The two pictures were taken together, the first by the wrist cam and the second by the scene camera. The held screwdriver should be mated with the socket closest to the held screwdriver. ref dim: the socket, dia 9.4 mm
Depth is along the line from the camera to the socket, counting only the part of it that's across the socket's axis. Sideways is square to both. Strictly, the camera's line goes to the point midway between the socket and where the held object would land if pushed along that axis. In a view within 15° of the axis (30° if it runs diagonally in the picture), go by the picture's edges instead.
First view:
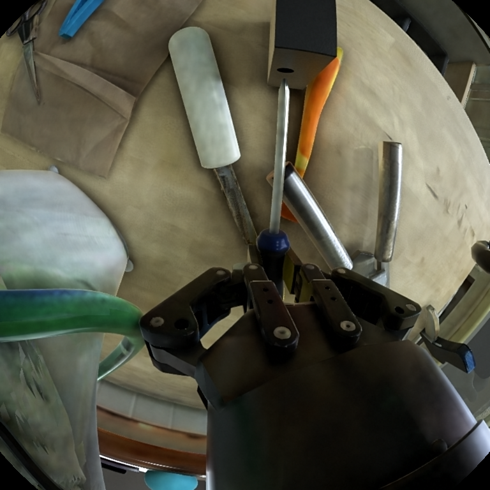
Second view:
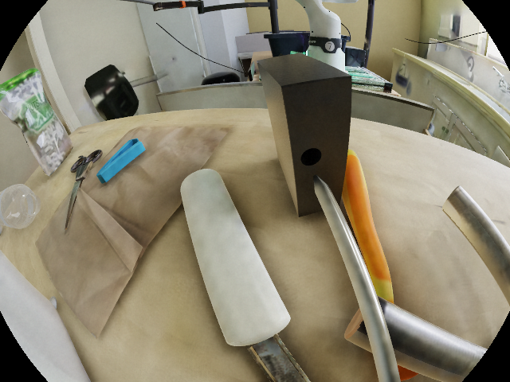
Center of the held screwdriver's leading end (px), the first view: (284, 78)
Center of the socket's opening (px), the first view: (285, 70)
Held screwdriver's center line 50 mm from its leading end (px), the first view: (280, 157)
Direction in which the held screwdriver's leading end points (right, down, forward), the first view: [0.03, -0.88, -0.47]
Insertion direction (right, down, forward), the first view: [0.05, -0.88, -0.47]
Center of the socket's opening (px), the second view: (311, 157)
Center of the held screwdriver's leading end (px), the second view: (315, 176)
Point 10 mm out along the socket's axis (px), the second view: (319, 172)
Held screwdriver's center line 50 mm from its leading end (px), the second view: (363, 283)
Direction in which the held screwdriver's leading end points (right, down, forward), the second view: [-0.15, -0.72, 0.67]
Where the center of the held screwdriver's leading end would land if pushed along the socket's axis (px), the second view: (313, 172)
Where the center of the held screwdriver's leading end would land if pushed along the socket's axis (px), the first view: (284, 75)

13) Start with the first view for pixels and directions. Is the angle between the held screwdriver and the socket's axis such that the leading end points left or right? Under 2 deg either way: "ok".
ok

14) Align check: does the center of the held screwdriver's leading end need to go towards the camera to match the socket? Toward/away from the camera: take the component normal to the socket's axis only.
Yes

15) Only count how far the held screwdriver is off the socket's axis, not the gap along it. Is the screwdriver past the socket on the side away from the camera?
Yes

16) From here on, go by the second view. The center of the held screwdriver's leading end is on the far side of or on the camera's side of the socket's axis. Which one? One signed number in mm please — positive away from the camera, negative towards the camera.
9.2

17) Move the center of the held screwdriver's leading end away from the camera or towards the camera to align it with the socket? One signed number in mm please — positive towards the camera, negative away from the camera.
9.2
